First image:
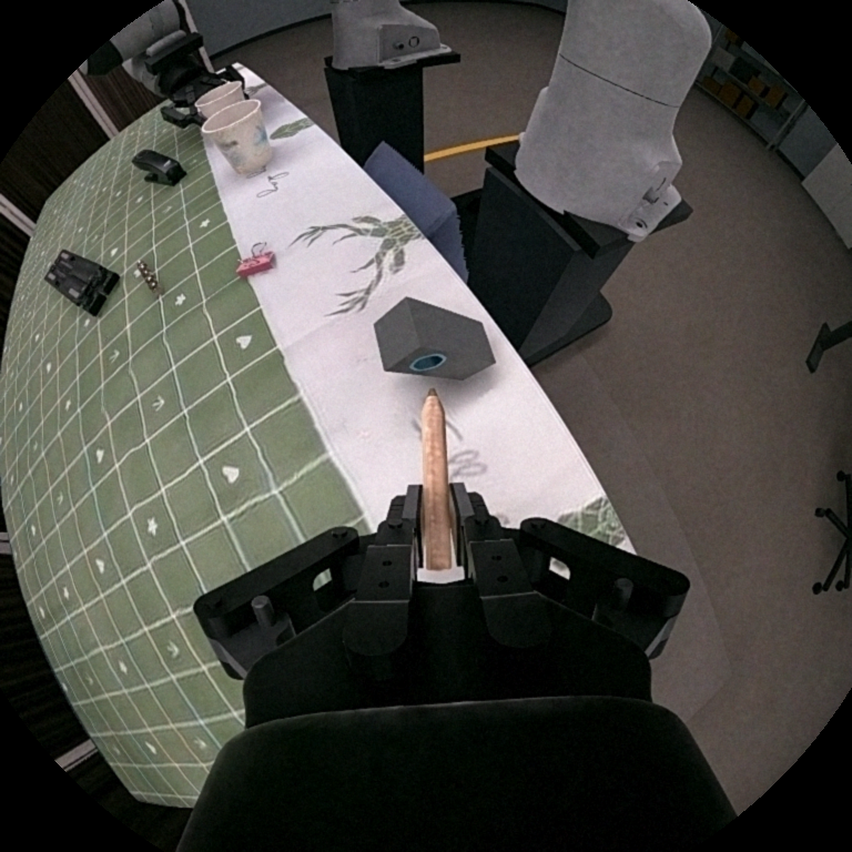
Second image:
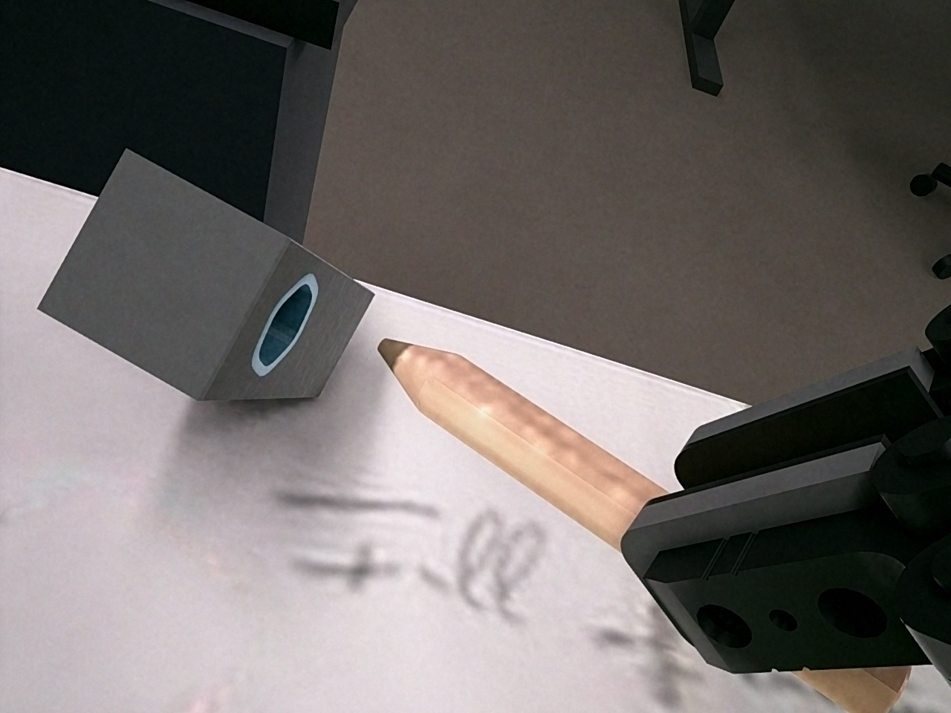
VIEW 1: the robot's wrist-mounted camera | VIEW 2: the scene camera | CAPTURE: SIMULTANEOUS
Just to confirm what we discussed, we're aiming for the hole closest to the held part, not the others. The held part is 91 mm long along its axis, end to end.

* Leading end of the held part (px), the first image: (432, 389)
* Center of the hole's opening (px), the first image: (428, 362)
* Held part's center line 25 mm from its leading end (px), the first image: (434, 435)
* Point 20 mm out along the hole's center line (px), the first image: (437, 395)
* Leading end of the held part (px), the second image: (382, 344)
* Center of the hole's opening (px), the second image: (286, 325)
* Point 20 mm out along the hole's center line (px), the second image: (379, 377)
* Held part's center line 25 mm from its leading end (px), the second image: (500, 424)
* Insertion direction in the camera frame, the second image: [-0.87, -0.48, 0.08]
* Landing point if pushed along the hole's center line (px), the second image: (285, 290)
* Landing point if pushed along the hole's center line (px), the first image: (423, 356)
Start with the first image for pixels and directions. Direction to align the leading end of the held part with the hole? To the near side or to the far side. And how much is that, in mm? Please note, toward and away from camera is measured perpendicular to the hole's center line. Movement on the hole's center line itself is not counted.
11.4 mm to the far side
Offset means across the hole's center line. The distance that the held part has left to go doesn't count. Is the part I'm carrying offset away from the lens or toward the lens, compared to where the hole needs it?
It's offset toward the lens.
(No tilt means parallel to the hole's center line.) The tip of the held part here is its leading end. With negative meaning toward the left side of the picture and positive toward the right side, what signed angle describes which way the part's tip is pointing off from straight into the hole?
+12°
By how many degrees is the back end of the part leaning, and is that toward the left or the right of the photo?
12°, toward the left.
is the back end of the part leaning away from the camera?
no
